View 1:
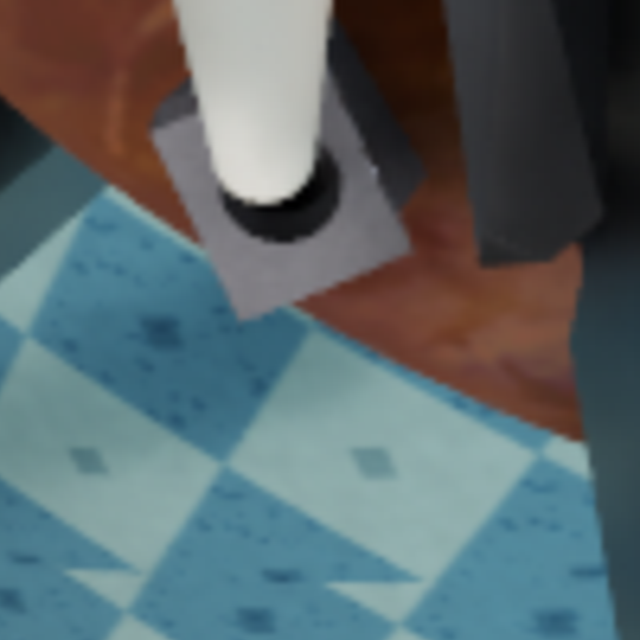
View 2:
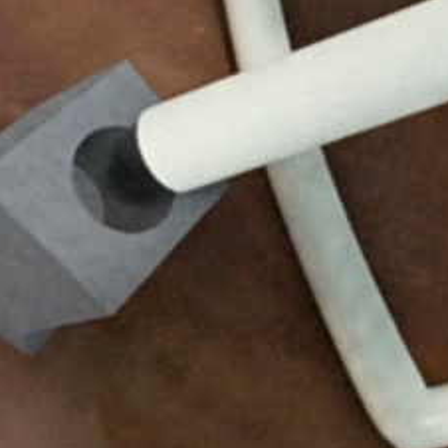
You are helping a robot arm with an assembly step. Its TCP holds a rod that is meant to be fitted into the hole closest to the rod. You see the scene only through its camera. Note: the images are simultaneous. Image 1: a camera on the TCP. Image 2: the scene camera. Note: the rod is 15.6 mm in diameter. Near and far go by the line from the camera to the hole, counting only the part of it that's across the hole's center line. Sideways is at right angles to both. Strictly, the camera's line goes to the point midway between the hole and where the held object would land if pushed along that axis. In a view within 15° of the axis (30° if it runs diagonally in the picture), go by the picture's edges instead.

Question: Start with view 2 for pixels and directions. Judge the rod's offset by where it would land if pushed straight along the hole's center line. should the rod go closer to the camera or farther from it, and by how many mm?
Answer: closer to the camera, 6.6 mm
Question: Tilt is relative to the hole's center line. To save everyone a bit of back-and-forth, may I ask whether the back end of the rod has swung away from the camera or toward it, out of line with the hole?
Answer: Away
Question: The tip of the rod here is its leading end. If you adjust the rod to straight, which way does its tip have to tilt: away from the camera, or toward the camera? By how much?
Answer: Away from the camera, 19 degrees
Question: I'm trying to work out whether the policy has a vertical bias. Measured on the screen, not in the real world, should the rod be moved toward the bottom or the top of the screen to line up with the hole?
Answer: Bottom
